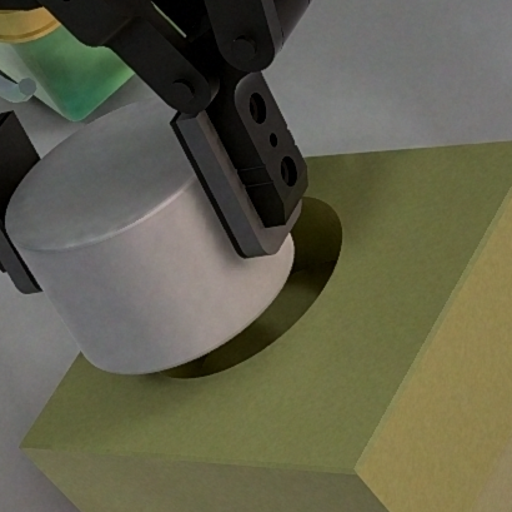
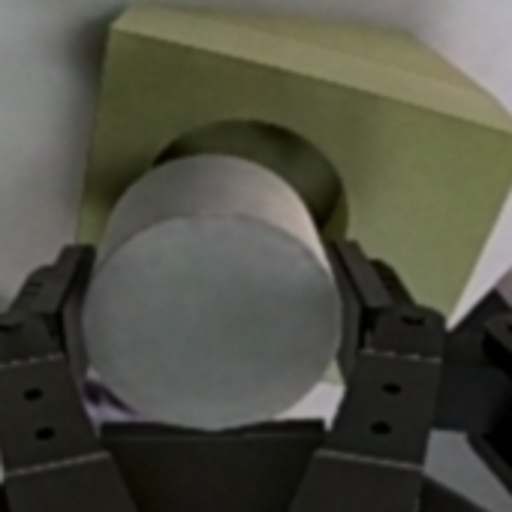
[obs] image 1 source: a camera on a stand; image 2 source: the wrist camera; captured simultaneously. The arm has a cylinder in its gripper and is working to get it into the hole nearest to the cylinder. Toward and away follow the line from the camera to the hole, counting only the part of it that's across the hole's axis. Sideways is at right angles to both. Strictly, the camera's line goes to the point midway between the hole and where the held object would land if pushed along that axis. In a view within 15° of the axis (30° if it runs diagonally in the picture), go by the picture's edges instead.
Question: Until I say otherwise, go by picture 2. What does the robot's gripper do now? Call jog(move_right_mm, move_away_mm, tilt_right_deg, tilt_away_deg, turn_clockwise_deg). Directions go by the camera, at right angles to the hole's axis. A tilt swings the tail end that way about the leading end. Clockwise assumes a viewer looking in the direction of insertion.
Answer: jog(6.9, -7.9, -5, 7, 0)

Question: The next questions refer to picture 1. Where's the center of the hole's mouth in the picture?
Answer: (239, 285)

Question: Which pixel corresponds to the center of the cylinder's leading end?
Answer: (187, 295)

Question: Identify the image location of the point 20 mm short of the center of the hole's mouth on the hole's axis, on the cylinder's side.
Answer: (189, 226)

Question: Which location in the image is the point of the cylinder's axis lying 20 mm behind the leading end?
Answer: (147, 227)

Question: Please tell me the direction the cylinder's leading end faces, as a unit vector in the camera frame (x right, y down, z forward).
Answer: [0.46, 0.75, 0.48]

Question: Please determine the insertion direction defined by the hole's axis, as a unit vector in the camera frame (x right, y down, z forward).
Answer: [0.58, 0.66, 0.48]

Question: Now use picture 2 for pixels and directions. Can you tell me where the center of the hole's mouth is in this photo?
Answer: (242, 219)

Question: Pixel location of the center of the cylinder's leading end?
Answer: (209, 255)

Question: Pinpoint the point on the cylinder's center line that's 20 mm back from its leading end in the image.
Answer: (210, 293)

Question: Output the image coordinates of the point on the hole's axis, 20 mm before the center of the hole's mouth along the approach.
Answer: (237, 261)

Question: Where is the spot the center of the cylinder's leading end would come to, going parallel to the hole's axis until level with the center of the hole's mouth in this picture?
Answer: (212, 241)

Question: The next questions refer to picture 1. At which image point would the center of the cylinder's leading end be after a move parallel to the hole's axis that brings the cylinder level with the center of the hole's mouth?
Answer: (203, 314)
